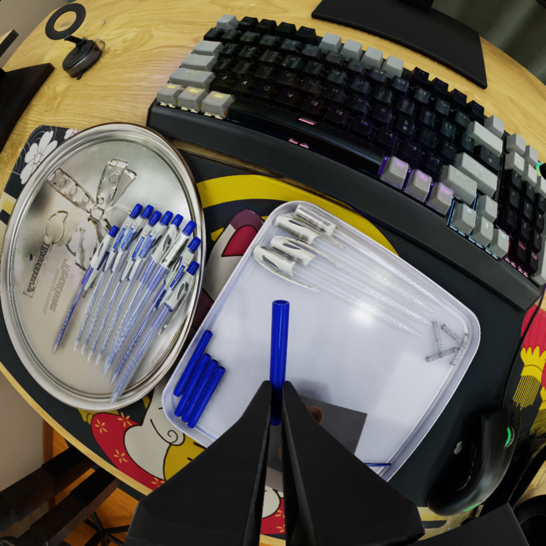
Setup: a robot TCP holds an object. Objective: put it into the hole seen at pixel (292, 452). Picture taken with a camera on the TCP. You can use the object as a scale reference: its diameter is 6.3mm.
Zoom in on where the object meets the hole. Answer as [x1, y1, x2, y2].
[220, 340, 350, 470]
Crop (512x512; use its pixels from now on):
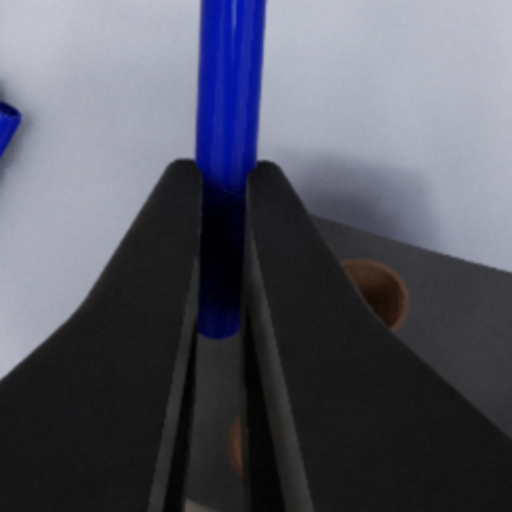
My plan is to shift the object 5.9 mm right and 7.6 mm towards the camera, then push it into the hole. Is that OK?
Not yet. Swing the object's rear end 8 degrees left and 17 degrees towards the camera, pivoting on its leading end. Then make that move, and guide it straight in.
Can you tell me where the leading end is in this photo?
(217, 327)
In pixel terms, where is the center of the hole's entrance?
(285, 443)
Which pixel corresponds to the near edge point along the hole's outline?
(291, 487)
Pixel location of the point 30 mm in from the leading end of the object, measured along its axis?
(228, 104)
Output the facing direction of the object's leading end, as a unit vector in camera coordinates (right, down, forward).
[-0.03, 0.98, 0.19]
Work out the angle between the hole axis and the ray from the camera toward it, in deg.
22 degrees
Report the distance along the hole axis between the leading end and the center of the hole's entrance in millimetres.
19.0 mm
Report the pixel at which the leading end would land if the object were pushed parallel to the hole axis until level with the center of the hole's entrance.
(229, 396)
